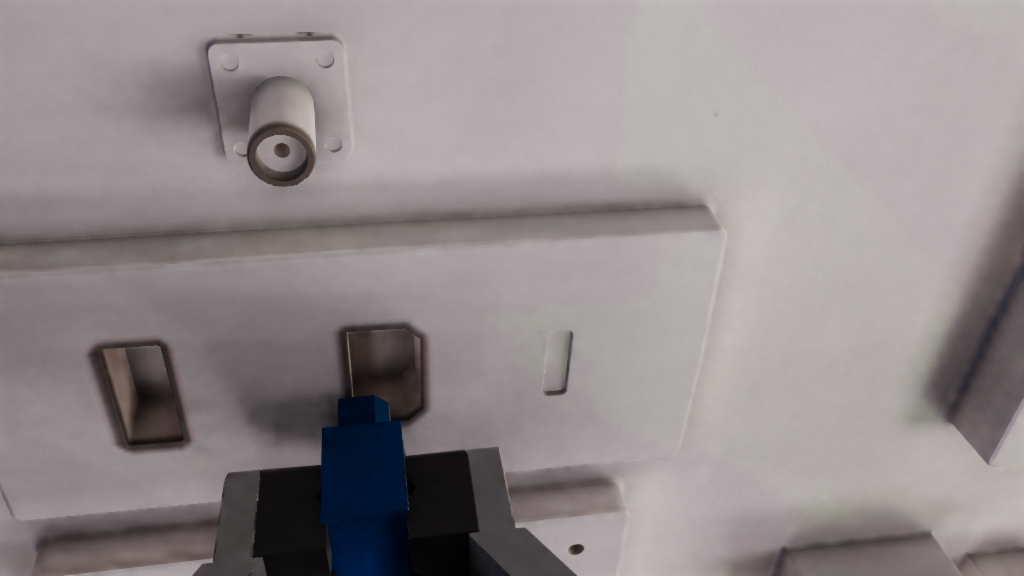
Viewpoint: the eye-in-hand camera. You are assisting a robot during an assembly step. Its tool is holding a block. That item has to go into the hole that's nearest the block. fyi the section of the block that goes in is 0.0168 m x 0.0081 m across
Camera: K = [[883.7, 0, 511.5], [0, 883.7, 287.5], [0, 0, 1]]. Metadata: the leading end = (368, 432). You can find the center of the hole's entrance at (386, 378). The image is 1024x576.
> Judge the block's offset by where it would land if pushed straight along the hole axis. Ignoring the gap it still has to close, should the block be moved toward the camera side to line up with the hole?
Yes
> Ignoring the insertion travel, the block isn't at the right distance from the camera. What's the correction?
Bring it closer to the camera.
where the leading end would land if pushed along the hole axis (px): (367, 425)
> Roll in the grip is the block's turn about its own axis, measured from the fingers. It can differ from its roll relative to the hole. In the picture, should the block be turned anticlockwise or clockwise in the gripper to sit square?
clockwise
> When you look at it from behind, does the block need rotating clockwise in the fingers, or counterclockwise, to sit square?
clockwise
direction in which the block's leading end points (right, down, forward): [-0.16, -0.59, 0.79]
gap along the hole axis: 2 mm
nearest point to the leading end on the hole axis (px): (386, 384)
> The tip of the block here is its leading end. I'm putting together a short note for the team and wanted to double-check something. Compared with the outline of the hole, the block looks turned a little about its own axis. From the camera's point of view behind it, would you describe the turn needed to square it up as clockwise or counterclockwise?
Clockwise
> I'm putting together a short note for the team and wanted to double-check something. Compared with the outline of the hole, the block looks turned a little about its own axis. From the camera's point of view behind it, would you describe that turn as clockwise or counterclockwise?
Counterclockwise
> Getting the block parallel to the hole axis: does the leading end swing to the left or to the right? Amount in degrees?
left, 1 deg
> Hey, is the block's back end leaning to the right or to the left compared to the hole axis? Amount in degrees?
left, 1 deg
